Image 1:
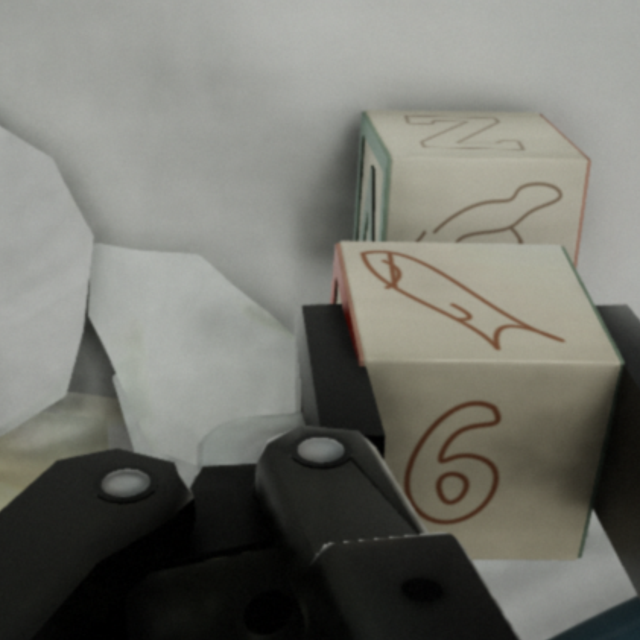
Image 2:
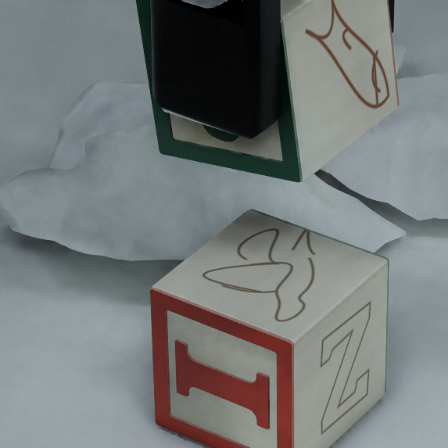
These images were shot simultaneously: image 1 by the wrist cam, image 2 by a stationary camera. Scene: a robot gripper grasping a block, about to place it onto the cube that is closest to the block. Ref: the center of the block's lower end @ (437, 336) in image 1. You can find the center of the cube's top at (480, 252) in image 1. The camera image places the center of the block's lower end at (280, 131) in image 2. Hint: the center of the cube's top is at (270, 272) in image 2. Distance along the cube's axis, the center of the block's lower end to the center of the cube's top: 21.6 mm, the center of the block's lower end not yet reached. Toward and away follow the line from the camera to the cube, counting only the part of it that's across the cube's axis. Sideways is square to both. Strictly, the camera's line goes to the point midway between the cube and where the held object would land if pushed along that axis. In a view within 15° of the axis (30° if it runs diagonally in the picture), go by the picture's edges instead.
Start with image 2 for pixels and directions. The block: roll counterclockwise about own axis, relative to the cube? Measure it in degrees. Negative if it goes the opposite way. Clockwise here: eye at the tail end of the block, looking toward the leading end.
0
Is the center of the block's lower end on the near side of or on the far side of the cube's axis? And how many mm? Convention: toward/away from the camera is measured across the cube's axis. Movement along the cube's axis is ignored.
Far side, 11.2 mm
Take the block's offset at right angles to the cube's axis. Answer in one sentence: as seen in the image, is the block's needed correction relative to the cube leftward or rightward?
Its needed correction is leftward.
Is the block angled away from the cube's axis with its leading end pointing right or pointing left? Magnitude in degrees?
Right, 6 degrees
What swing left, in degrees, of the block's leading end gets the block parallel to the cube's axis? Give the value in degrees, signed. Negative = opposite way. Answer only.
+6
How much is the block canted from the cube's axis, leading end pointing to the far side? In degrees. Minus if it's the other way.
-5
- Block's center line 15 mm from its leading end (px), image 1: (455, 397)
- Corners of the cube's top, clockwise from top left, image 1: (387, 155), (593, 158), (567, 343), (373, 341)
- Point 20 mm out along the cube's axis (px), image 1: (511, 301)
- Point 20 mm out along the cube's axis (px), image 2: (269, 173)
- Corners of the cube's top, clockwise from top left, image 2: (147, 287), (249, 206), (391, 257), (292, 343)
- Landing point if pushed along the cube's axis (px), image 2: (280, 236)
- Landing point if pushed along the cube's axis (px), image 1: (411, 281)
